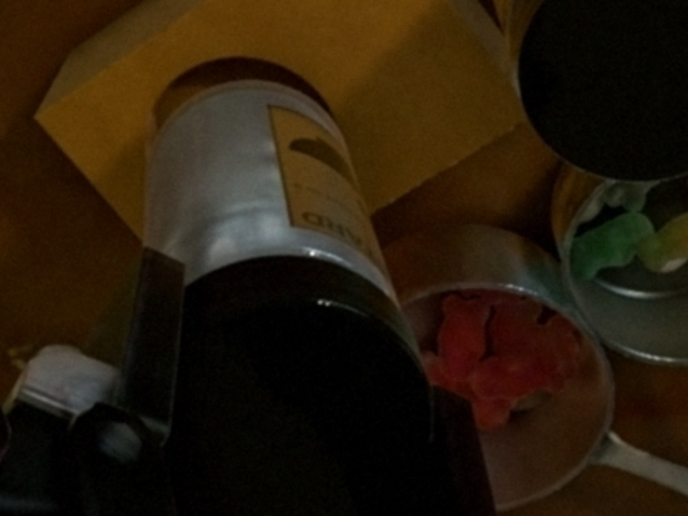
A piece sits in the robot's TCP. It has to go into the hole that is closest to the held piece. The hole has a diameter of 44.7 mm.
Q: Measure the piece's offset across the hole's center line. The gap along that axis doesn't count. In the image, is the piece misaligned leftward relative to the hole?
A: No
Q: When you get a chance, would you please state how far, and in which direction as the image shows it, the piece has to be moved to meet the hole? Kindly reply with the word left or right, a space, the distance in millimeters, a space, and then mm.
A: left 2.3 mm
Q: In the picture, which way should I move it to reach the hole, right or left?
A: left
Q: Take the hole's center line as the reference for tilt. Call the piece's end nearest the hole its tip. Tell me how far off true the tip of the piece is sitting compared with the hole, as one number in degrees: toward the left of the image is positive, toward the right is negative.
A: 7°
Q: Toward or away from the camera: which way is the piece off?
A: Toward the camera
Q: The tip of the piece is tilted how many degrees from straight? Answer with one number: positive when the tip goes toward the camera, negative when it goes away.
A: -5°
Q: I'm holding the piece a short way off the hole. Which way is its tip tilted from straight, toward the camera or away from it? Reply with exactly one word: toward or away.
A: away
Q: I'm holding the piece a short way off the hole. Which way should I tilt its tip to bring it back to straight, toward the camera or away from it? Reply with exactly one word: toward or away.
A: toward
